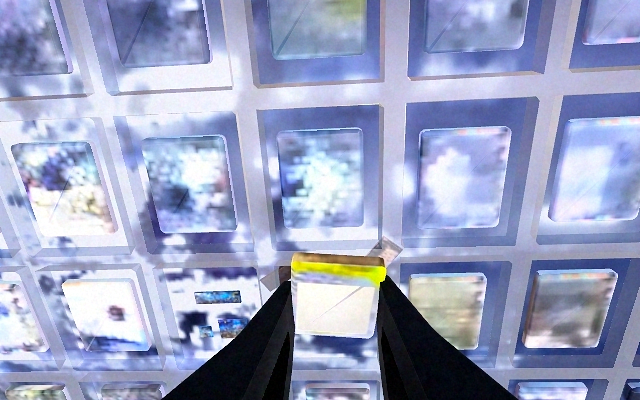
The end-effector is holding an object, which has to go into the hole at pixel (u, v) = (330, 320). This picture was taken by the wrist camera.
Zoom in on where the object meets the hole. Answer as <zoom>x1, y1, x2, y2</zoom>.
<zoom>180, 30, 550, 400</zoom>
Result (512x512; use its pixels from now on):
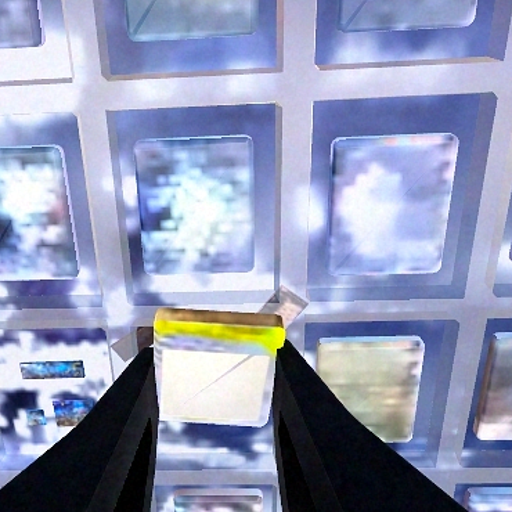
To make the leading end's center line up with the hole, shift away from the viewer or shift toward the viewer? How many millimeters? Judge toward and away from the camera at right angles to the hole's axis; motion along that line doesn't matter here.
Away, 21.1 mm
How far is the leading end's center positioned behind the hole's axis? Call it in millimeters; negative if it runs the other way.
-21.1
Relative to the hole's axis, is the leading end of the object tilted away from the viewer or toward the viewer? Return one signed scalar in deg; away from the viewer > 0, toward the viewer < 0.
-13
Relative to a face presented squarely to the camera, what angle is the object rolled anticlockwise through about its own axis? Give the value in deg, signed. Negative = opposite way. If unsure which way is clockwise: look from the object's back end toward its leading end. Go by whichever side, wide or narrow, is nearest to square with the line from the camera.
-3
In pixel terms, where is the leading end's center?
(214, 361)
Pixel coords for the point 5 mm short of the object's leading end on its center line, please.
(214, 379)
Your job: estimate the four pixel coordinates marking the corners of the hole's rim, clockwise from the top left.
(129, 326), (279, 323), (277, 469), (145, 470)
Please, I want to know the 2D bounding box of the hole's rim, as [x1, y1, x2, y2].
[129, 323, 279, 470]
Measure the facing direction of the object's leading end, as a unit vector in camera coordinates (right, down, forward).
[0.04, -0.57, 0.82]
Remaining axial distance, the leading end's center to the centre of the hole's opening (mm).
11.7 mm
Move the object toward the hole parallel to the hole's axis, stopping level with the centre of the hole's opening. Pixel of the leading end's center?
(214, 332)
